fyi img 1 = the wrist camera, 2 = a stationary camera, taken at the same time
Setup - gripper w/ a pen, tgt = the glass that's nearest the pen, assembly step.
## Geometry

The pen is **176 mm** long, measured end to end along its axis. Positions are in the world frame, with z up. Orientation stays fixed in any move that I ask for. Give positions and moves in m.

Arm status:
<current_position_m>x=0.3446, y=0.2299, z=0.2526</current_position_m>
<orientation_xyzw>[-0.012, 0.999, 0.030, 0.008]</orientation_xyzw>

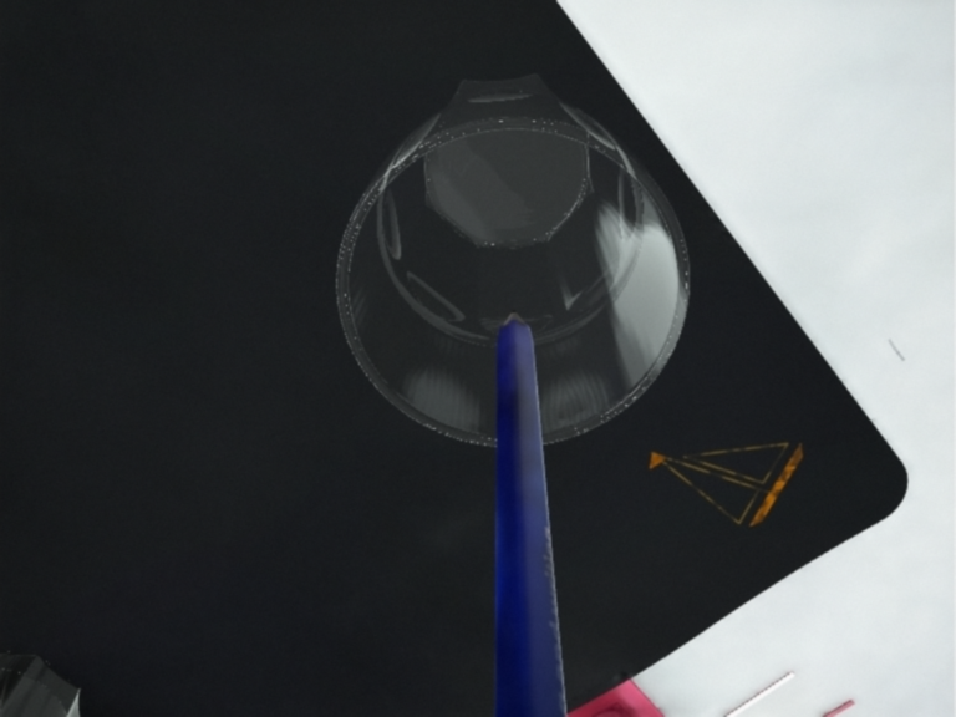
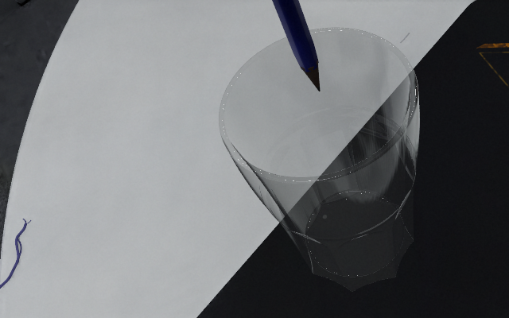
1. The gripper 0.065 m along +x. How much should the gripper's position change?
x=0.0650, y=0.0000, z=0.0000
